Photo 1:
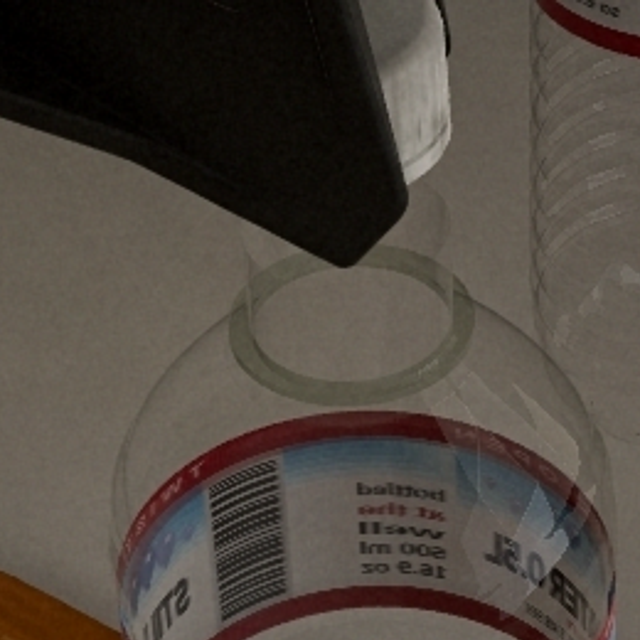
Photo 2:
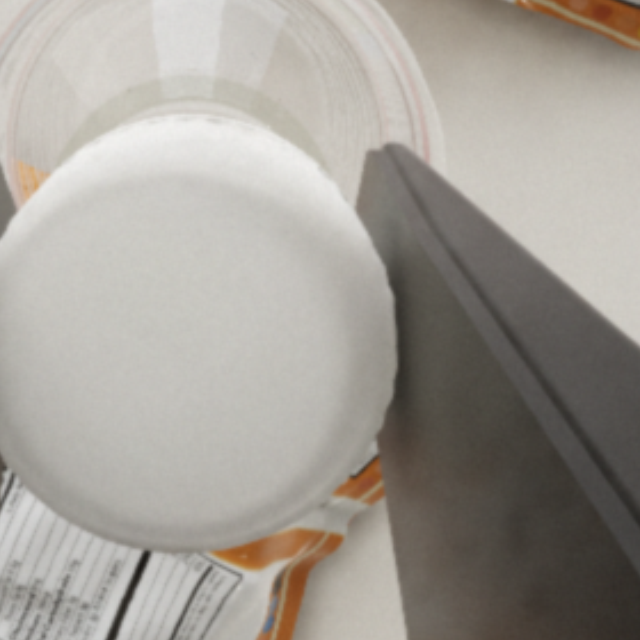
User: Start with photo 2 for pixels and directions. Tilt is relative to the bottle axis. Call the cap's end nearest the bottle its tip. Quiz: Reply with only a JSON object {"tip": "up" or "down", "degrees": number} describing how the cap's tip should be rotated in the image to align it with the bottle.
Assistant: {"tip": "down", "degrees": 2}
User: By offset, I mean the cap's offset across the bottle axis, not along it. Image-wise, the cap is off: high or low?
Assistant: Low
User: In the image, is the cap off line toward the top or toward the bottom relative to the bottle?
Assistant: Toward the bottom
